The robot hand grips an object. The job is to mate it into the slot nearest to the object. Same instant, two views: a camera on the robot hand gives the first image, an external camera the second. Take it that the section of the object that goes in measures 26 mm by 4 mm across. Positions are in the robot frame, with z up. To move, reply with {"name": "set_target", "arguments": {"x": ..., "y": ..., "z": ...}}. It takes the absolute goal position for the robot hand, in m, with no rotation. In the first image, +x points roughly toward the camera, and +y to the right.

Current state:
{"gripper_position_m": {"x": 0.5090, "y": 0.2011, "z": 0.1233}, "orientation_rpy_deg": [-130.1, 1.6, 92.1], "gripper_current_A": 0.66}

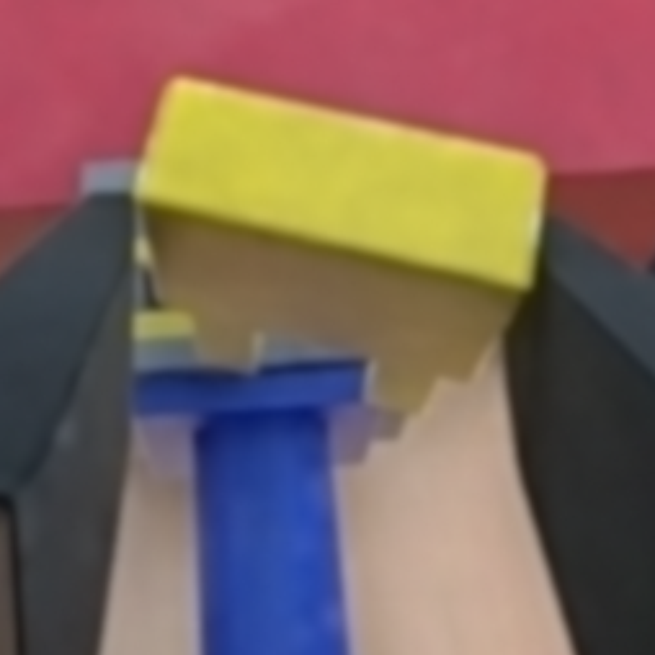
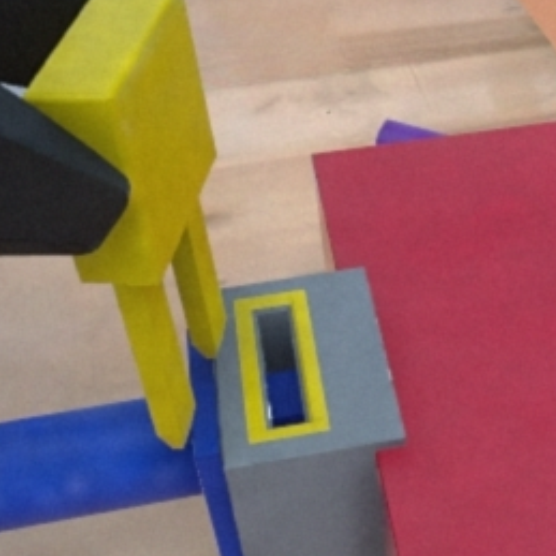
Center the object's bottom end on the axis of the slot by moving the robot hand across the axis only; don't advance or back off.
{"name": "set_target", "arguments": {"x": 0.4971, "y": 0.1938, "z": 0.1233}}

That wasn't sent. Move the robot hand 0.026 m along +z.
{"name": "set_target", "arguments": {"x": 0.5090, "y": 0.2011, "z": 0.1493}}
